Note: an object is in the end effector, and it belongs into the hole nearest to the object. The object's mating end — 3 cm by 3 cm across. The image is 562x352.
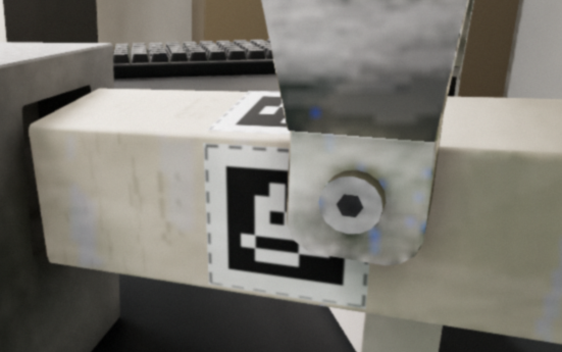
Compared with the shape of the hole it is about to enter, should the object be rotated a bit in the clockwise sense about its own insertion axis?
Yes
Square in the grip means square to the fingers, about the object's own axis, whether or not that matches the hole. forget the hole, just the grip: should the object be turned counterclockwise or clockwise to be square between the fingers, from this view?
clockwise
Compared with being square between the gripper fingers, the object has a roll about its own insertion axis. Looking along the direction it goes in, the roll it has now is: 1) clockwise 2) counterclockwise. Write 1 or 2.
2
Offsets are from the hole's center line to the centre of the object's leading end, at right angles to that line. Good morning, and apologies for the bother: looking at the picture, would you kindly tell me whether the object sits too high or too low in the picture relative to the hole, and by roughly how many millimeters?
Too low, by 1.1 mm
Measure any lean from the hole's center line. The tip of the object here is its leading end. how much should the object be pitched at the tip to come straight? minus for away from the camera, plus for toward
+4°
